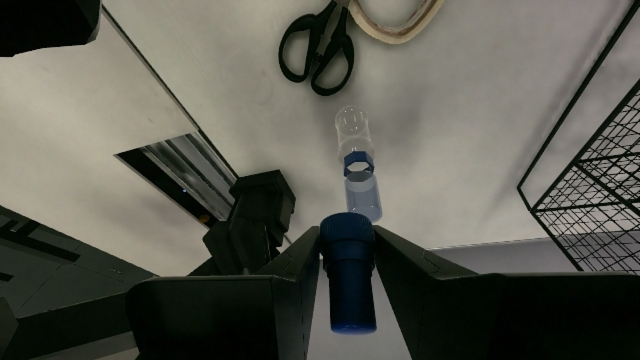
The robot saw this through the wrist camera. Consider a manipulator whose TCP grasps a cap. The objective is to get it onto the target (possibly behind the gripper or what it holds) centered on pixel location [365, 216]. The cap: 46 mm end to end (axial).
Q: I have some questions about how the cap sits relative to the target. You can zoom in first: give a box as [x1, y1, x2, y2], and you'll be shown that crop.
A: [220, 100, 450, 330]
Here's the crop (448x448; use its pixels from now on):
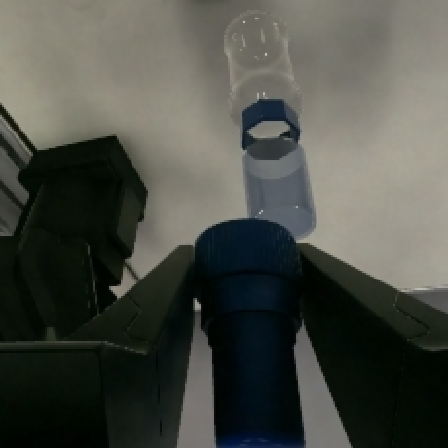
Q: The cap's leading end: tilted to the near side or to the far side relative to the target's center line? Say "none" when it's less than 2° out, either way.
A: none
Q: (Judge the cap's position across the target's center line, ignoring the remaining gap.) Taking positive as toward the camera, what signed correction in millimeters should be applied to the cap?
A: -8.2 mm
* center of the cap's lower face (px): (244, 247)
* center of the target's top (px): (282, 226)
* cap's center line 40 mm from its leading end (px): (258, 420)
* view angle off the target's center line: 56°
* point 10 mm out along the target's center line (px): (287, 255)
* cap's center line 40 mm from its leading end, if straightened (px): (254, 419)
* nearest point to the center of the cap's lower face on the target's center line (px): (287, 260)
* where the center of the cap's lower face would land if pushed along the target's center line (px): (242, 213)
